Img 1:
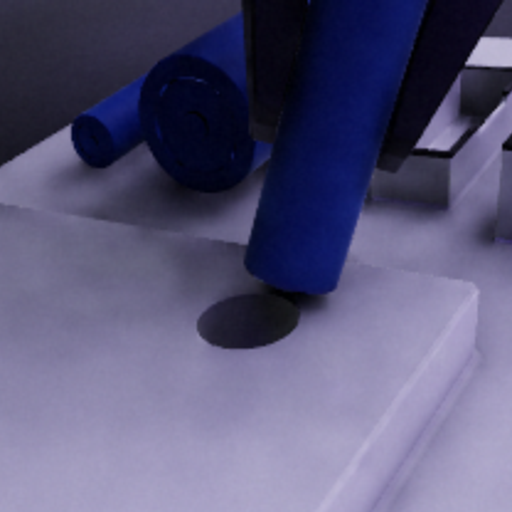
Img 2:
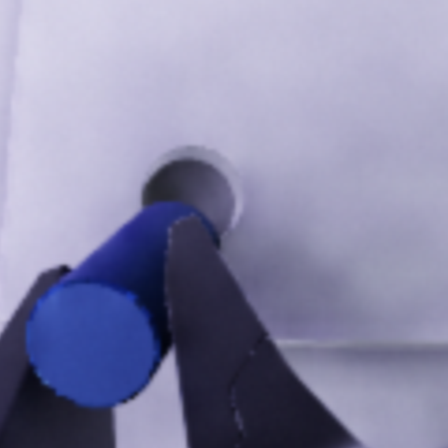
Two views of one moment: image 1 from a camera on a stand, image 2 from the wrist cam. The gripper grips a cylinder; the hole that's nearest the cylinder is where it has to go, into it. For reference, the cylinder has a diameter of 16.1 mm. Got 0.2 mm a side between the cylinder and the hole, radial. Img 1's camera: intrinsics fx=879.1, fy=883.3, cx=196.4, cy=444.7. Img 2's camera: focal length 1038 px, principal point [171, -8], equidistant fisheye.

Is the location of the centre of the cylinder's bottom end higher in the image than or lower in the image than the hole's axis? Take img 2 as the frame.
lower

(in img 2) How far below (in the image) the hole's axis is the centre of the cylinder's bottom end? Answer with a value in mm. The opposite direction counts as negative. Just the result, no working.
9.1

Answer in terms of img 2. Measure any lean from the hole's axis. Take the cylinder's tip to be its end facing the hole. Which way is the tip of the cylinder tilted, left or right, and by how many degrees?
Right, 13 degrees

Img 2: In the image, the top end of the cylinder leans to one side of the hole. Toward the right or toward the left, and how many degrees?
Toward the left, 13°

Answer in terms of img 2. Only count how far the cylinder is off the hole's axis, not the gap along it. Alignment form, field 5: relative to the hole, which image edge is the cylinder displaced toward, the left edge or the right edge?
Left edge

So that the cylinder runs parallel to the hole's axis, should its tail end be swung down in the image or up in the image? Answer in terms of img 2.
up

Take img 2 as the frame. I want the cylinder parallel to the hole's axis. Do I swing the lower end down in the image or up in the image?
down
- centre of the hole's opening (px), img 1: [247, 319]
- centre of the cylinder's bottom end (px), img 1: [289, 275]
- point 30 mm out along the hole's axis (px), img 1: [226, 140]
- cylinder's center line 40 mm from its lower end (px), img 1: [363, 15]
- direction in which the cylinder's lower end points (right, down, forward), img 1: [-0.21, 0.83, 0.51]
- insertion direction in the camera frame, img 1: [0.14, 0.76, 0.63]
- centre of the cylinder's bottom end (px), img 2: [171, 249]
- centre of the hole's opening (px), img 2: [193, 196]
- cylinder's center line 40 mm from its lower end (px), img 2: [110, 322]
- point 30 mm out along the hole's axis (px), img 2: [206, 172]
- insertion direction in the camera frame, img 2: [-0.04, 0.30, 0.95]
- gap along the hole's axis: 3.7 mm
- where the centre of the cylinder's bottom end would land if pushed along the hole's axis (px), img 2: [170, 250]
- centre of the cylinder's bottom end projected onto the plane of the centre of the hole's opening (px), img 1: [291, 295]

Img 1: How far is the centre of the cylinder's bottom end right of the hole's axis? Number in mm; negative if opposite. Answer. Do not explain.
7.6

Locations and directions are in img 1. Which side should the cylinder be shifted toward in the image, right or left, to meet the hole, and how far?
Left, 7.6 mm
